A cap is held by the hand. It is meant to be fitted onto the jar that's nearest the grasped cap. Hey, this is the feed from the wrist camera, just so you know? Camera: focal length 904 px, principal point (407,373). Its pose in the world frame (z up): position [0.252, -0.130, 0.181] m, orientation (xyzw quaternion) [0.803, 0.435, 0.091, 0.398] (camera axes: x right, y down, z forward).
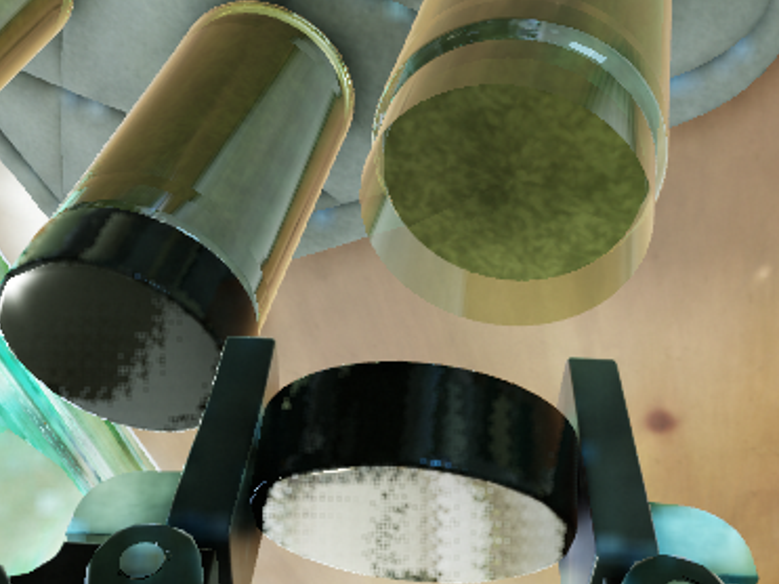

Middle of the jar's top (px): (510,180)
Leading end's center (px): (419,441)
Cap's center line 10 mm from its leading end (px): (412,507)
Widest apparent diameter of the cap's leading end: 316 px
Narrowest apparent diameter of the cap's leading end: 139 px
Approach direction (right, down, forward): [0.20, -0.72, 0.67]
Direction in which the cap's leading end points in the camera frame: [0.10, -0.86, 0.50]
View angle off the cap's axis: 64°
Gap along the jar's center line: 0.030 m
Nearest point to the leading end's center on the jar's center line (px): (479,325)
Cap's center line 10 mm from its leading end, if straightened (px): (404,498)
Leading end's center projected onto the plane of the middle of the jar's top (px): (454,299)
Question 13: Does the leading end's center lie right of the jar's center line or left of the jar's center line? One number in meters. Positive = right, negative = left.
-0.004
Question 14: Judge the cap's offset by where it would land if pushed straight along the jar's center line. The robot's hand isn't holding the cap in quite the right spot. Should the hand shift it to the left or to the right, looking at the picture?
It should shift it to the right.
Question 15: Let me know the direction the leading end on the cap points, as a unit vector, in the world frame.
[-0.24, 0.06, -0.97]
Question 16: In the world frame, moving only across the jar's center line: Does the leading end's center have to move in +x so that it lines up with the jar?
No
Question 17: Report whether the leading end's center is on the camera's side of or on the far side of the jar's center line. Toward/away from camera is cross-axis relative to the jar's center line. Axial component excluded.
Far side
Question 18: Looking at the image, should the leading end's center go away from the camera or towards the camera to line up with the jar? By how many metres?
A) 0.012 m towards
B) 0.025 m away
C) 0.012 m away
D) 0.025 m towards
D
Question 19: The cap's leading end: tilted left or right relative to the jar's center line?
Left
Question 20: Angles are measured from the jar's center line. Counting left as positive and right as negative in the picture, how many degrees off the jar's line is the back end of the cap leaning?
-7°
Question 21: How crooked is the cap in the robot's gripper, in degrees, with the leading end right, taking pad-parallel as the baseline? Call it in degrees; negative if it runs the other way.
+3
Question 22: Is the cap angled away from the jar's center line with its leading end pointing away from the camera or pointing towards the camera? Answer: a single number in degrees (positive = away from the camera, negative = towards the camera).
-12
